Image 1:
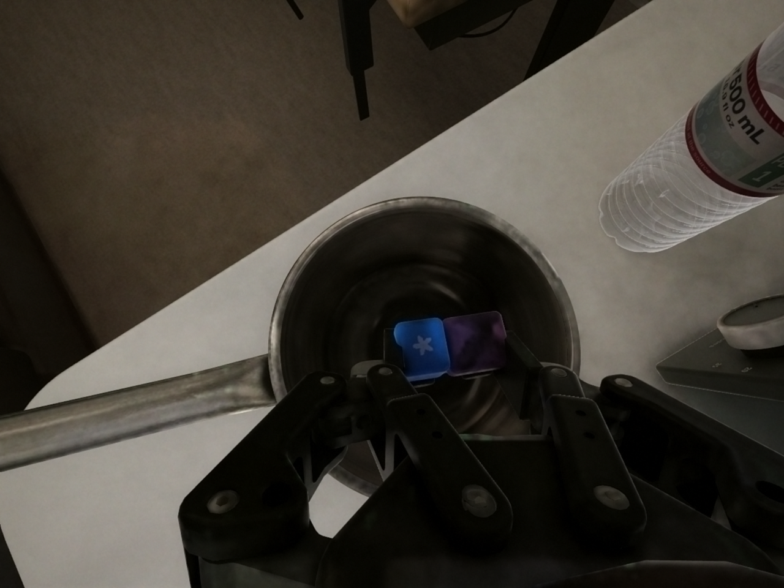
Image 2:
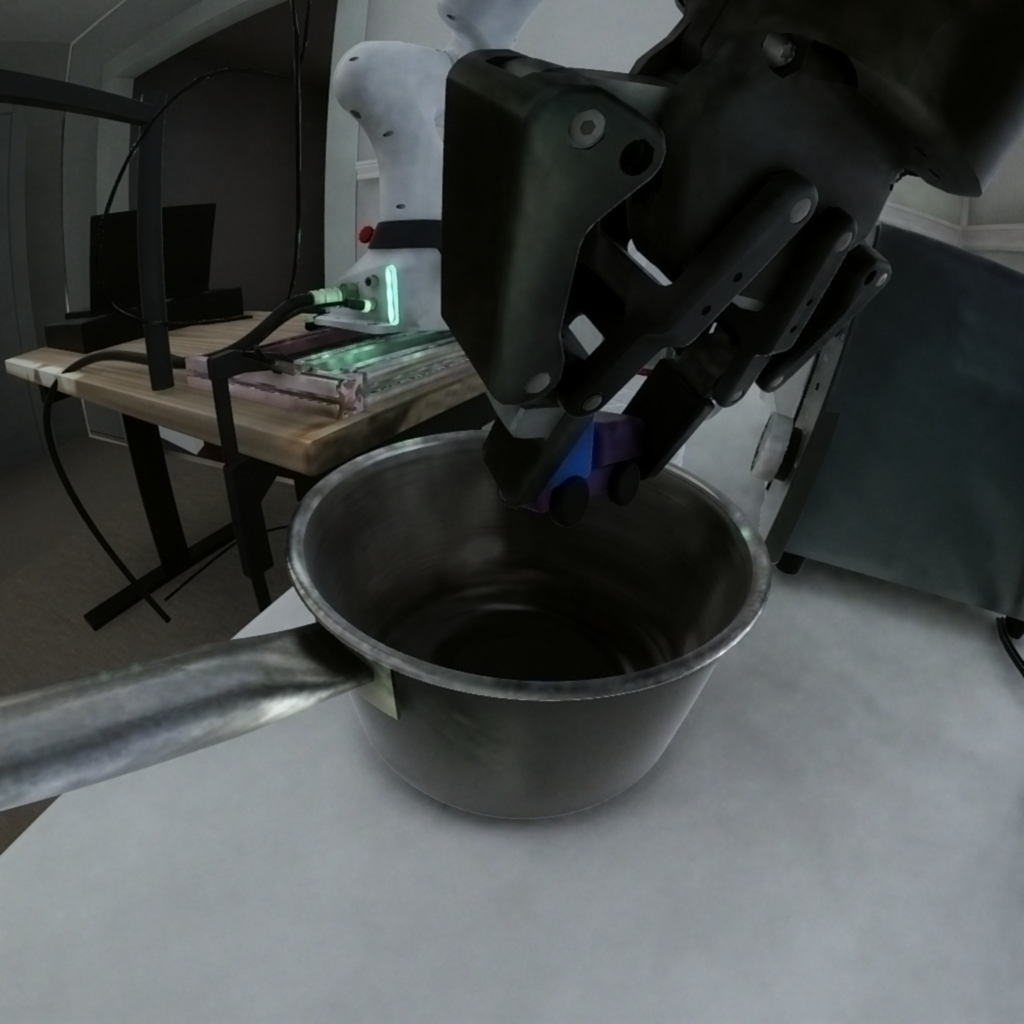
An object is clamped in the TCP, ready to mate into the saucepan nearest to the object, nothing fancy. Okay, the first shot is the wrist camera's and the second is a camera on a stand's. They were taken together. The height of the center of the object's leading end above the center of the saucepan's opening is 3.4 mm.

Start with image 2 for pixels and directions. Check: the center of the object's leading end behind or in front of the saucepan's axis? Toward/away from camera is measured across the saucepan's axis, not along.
in front

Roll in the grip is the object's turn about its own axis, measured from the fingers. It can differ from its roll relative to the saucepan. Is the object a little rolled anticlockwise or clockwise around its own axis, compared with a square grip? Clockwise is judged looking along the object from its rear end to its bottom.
anticlockwise

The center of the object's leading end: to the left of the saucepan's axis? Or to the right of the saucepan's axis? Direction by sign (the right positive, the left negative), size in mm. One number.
12

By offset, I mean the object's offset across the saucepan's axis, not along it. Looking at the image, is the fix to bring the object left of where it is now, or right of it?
The fix is to bring it left.

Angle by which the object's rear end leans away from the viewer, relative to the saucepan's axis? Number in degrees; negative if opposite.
9

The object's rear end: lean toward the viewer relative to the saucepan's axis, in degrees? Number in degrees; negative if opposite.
-9

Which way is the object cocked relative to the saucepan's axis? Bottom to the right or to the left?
right

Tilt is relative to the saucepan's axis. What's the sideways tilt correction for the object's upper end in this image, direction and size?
Right, 3°
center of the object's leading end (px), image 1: (440, 356)
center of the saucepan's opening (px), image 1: (423, 339)
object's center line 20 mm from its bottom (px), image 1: (448, 347)
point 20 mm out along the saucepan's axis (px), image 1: (425, 335)
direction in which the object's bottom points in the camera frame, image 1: [-0.05, 0.35, 0.93]
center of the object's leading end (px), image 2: (569, 506)
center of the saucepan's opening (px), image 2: (532, 510)
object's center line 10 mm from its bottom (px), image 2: (571, 476)
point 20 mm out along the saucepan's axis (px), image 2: (537, 453)
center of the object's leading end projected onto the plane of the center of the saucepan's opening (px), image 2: (568, 515)
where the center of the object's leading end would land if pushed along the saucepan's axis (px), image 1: (439, 356)
